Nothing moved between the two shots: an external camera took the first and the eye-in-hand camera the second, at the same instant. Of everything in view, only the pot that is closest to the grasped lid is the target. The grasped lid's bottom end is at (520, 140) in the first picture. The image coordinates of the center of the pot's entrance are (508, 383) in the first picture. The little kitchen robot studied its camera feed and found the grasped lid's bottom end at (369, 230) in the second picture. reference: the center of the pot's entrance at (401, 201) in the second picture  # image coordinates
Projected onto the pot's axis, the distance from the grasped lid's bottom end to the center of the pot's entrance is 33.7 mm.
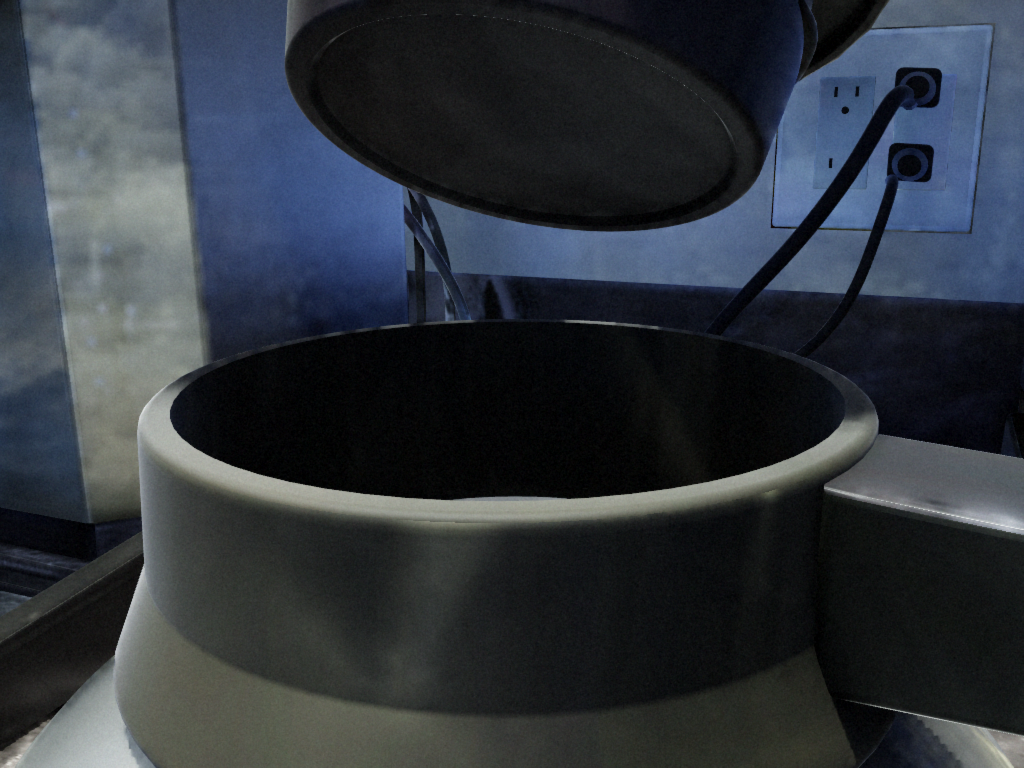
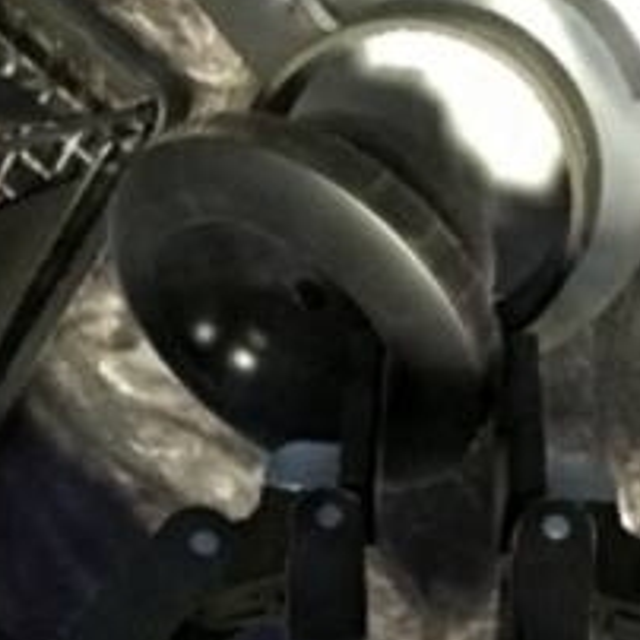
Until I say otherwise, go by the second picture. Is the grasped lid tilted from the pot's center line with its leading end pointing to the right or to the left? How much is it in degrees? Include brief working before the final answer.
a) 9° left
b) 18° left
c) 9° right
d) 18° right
Leading end at (369, 230)
30 mm back along its center line: (300, 307)
If it were straight, that would be at (338, 266)
The difference has a component of 44.4 px to the left
At about 4.7 px/mm, that's 44.4 / 4.7 = 9.4 mm
Its tail end leans asin(9.4 / 30) = 18° that way, so its leading end points to the right
So: d

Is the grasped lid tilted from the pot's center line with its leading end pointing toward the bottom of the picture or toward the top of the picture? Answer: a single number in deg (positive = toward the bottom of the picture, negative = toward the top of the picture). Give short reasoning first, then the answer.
Leading end at (369, 230)
30 mm back along its center line: (300, 307)
If it were straight, that would be at (338, 266)
The difference has a component of 48.8 px toward the bottom of the picture
At about 4.63 px/mm, that's 48.8 / 4.63 = 10.5 mm
Its tail end leans asin(10.5 / 30) = 20° that way, so its leading end points toward the top of the picture
So: -20

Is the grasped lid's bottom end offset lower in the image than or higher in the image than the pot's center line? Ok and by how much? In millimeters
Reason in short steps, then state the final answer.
Leading end at (369, 230), pot at (401, 201)
Gap along the axis ≈ 33.7 mm
Pushed straight in, it lands at (394, 200)
Its miss has a component of 1.5 px toward the top of the picture
Scale that way ≈ 3.6 px/mm
Offset = 1.5 / 3.6 = 0.4 mm
So: higher, 0.4 mm

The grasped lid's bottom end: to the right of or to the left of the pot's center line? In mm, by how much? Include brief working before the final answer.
Leading end at (369, 230), pot at (401, 201)
Gap along the axis ≈ 33.7 mm
Pushed straight in, it lands at (394, 200)
Its miss has a component of 6.9 px to the left
Scale that way ≈ 3.63 px/mm
Offset = 6.9 / 3.63 = 1.9 mm
So: left, 1.9 mm
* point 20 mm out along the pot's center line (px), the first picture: (506, 243)
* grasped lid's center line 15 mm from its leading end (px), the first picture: (541, 41)
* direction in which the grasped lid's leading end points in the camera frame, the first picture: [-0.20, 0.96, -0.19]
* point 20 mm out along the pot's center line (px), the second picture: (388, 218)
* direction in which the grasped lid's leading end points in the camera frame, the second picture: [0.45, -0.55, 0.71]
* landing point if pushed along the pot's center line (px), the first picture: (521, 383)

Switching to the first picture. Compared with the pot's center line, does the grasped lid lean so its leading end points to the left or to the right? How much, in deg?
left, 12°

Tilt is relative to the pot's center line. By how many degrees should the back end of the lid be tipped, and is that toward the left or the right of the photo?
12°, toward the left.
